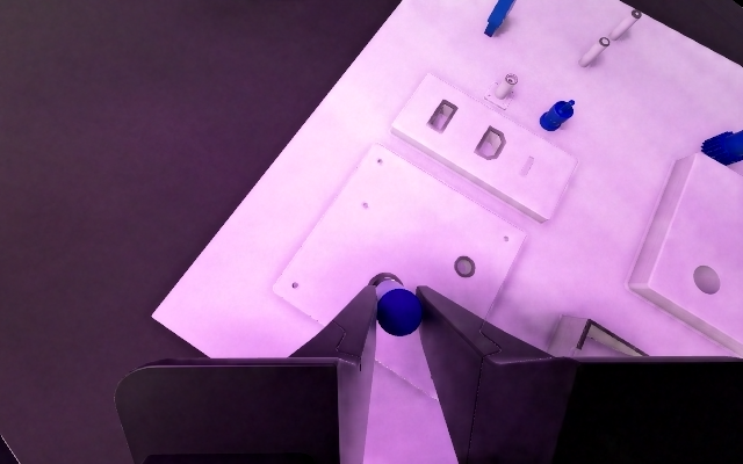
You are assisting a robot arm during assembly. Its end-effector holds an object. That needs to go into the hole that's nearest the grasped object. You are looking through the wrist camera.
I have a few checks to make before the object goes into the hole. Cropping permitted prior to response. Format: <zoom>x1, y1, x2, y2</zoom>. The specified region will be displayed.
<zoom>340, 230, 460, 350</zoom>
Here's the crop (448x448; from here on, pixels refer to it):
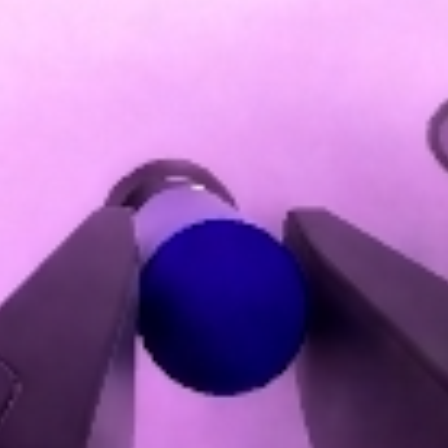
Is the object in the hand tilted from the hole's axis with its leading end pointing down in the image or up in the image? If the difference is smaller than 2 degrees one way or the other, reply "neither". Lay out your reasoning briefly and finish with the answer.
Leading end at (185, 244)
30 mm back along its center line: (204, 276)
If it were straight, that would be at (220, 248)
The difference has a component of 28.4 px down in the image
At about 9.28 px/mm, that's 28.4 / 9.28 = 3.1 mm
Its back end leans asin(3.1 / 30) = 6° that way, so its leading end points up in the image
Final answer: Up
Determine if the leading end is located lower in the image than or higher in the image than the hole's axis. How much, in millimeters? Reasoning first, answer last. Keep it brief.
Leading end at (185, 244), hole at (170, 232)
Gap along the axis ≈ 13.1 mm
Pushed straight in, it lands at (174, 243)
Its miss has a component of 10.6 px down in the image
Scale that way ≈ 6.73 px/mm
Offset = 10.6 / 6.73 = 1.6 mm
Final answer: Lower, 1.6 mm
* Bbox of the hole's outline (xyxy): [113, 176, 226, 290]
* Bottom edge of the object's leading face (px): (185, 303)
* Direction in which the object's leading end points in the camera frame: [-0.01, 0.11, 0.99]
